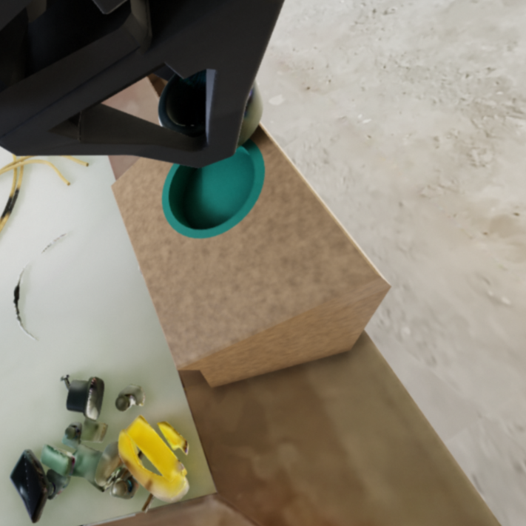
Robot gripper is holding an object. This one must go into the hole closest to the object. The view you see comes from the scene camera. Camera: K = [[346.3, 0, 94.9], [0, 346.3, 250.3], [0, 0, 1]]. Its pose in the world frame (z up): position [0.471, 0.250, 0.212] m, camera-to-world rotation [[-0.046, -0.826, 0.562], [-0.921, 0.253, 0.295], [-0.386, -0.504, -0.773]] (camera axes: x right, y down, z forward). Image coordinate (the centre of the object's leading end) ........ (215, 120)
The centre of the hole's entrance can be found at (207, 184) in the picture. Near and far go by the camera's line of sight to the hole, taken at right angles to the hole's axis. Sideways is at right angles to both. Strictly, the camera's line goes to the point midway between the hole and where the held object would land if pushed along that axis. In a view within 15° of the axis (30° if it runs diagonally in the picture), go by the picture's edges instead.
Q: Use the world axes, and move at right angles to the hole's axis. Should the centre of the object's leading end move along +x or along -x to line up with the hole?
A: -x
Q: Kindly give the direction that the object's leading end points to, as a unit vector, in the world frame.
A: [0.19, -0.25, -0.95]
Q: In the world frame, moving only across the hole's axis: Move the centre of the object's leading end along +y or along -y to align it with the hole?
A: +y
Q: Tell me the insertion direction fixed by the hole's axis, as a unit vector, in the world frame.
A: [0.15, -0.42, -0.90]
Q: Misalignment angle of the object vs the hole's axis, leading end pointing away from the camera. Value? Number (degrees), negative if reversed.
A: 6
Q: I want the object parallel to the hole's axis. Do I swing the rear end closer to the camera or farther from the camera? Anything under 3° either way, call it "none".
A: Farther
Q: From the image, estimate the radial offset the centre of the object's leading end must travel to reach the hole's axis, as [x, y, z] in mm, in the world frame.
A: [-20.2, 11.2, -8.7]
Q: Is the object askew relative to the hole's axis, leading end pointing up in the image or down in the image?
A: Down
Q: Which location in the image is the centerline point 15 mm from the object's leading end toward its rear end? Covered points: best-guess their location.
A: (201, 97)
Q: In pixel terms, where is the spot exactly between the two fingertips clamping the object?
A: (209, 118)
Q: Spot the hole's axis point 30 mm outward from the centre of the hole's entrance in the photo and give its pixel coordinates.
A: (162, 154)
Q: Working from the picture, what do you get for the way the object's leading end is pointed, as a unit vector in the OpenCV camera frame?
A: [0.59, 0.26, 0.77]
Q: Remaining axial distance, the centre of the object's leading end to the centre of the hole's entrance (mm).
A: 5.2 mm
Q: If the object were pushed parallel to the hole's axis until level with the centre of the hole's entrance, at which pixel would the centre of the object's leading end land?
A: (221, 126)
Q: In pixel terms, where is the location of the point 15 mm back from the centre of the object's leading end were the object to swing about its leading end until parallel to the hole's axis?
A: (194, 101)
